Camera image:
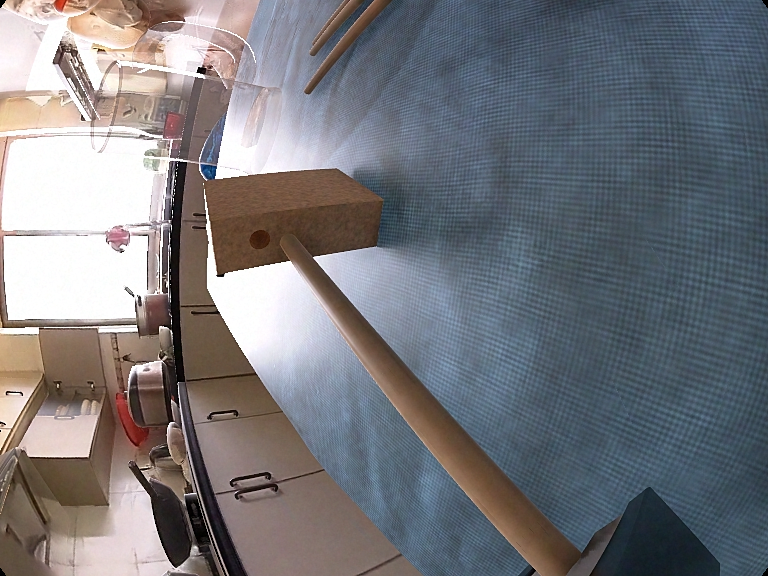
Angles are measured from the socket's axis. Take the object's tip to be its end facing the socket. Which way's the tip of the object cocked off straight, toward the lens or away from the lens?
Toward
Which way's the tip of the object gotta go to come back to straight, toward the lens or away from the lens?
Away
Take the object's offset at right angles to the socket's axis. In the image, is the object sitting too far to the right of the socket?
Yes
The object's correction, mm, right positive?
-7 mm
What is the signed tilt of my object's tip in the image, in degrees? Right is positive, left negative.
-2°
